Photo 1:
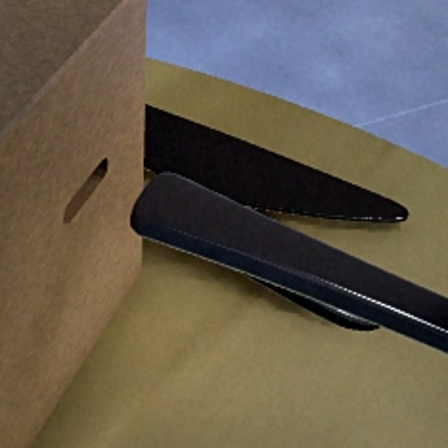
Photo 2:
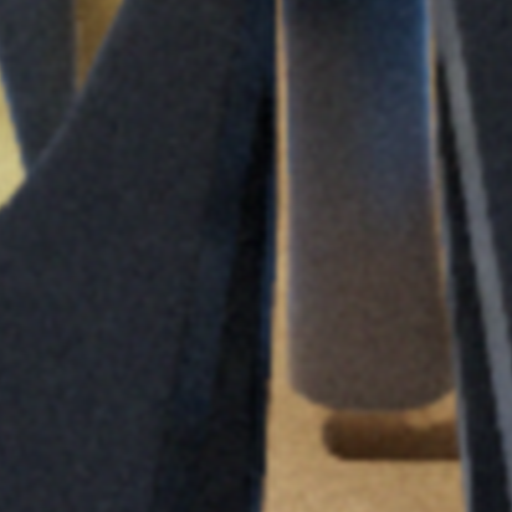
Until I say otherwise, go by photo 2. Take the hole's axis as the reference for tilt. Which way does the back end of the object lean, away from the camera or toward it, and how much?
Away from the camera, 4 degrees.
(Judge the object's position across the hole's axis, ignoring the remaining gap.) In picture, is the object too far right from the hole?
No
